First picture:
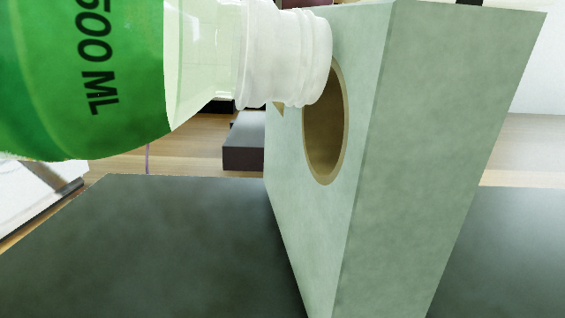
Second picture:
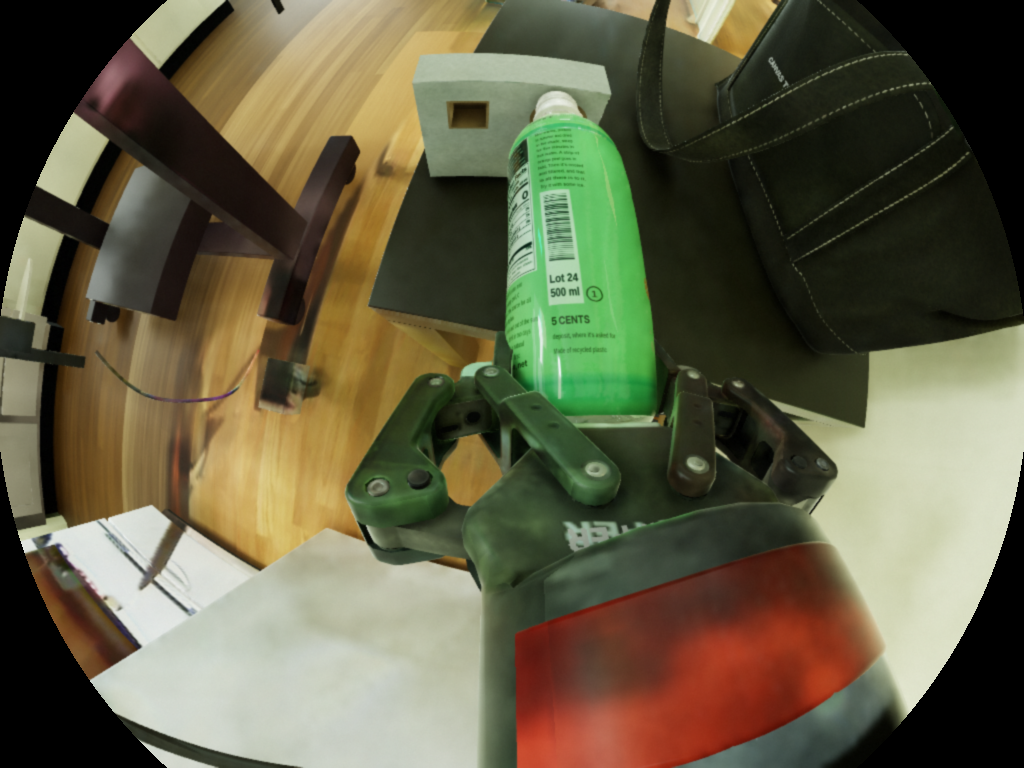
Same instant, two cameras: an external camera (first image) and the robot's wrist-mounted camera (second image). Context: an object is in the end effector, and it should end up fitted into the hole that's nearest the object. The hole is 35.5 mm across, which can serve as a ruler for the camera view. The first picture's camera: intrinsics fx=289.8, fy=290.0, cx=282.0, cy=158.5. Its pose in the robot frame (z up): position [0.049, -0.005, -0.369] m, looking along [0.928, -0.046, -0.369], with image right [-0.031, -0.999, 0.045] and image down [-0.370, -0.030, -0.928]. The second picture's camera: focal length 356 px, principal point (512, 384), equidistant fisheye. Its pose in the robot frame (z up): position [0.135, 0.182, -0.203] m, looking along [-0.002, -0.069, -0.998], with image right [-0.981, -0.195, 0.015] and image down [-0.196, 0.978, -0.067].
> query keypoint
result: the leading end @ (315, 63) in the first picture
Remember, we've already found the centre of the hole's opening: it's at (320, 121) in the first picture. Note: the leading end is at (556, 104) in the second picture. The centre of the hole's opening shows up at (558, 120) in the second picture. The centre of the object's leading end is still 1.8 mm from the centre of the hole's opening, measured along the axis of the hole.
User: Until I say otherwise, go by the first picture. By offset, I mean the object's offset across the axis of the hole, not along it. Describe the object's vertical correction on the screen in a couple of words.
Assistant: Move it down
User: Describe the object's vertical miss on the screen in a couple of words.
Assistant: Too far up
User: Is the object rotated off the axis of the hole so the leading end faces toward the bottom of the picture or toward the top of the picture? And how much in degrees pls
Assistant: Down, 5.1°
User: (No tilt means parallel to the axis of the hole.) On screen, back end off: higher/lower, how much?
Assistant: Higher, 5.1°
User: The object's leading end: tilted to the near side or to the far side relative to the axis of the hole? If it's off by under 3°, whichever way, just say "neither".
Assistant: neither
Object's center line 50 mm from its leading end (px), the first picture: (137, 39)
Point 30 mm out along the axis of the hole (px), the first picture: (224, 122)
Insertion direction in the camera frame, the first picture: [0.97, -0.04, 0.22]
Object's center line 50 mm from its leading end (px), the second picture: (562, 151)
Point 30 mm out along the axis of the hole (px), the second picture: (561, 149)
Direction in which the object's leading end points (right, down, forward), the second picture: [0.00, -0.99, 0.16]
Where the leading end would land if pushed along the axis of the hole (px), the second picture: (555, 103)
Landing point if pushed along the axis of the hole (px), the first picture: (321, 63)
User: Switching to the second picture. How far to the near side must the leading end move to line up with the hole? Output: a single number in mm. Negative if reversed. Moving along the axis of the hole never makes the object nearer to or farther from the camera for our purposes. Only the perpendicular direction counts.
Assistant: -18
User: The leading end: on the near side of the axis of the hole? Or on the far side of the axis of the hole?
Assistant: Near side
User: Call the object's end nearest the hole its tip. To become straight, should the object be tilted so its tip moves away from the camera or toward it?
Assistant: It should be tilted so its tip moves toward the camera.
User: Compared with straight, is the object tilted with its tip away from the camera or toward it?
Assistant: It's tilted with its tip away from the camera.
